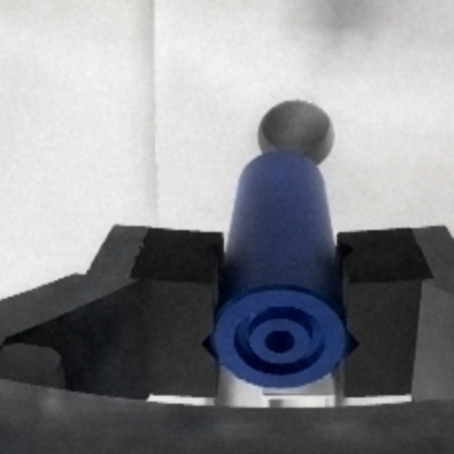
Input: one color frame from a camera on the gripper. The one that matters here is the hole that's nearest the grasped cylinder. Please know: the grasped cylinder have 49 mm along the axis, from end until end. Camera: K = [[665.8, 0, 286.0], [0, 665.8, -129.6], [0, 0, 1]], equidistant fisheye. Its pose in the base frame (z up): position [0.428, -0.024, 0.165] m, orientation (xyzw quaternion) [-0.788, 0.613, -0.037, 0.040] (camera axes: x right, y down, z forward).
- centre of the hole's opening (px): x=296, y=136
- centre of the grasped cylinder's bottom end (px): x=281, y=189
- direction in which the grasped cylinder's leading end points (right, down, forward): [0.00, 0.09, 1.00]
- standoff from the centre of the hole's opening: 26.4 mm
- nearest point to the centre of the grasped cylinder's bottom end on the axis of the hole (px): x=299, y=176
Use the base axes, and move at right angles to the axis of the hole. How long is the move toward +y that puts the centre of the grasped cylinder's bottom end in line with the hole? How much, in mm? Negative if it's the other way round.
-2.6
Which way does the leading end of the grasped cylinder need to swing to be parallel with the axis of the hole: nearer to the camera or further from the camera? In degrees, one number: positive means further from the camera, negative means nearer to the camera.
+1
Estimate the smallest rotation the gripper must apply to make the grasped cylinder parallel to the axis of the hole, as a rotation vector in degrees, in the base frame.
[0, 1, 0]
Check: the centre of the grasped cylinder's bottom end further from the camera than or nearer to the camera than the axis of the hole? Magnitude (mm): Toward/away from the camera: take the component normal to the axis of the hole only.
2.5 mm further
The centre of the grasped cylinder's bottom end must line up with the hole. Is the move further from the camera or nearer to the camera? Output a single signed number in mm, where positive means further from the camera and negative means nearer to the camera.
-2.5
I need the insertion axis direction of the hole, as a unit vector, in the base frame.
[0.00, 0.00, -1.00]
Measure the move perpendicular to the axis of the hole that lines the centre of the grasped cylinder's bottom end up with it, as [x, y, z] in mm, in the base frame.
[3.4, -2.6, 0.0]
